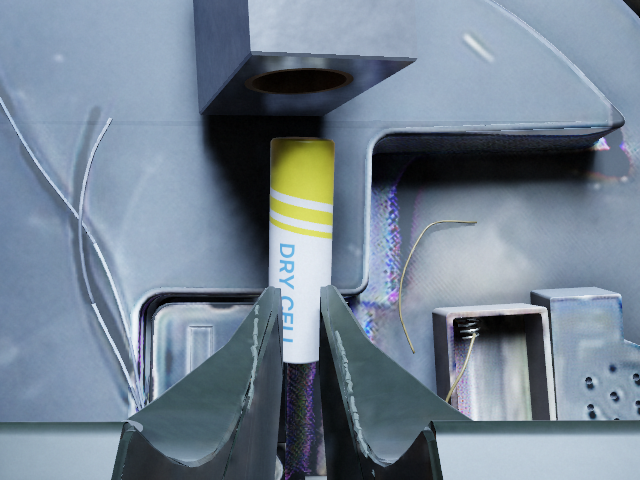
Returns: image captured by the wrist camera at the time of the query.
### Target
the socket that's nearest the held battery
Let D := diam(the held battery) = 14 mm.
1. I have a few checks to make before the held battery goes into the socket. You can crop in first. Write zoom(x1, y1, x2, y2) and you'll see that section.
zoom(170, 0, 530, 360)
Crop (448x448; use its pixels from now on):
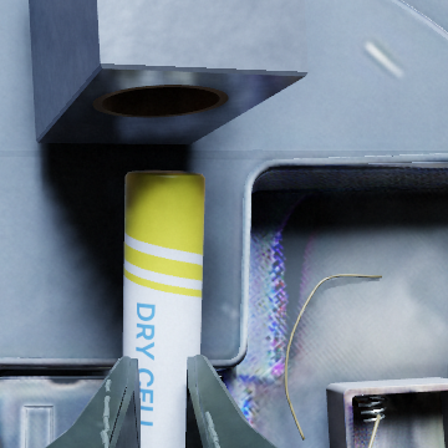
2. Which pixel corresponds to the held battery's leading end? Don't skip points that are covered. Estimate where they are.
(165, 171)
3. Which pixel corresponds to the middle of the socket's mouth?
(160, 102)
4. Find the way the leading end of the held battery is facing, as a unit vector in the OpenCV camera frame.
[0.03, -0.99, -0.17]
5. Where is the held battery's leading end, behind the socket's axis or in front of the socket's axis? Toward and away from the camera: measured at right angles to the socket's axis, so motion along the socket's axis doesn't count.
behind
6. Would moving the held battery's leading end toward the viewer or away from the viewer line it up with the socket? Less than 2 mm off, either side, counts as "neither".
toward
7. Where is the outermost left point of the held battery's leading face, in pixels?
(125, 170)
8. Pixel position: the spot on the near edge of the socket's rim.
(159, 87)
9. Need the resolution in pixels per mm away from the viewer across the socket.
1.4
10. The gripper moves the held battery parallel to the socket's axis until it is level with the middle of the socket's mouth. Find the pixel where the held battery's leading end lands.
(162, 113)
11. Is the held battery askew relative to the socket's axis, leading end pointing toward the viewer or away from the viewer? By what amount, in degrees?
toward, 11 degrees
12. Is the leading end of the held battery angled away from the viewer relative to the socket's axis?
no
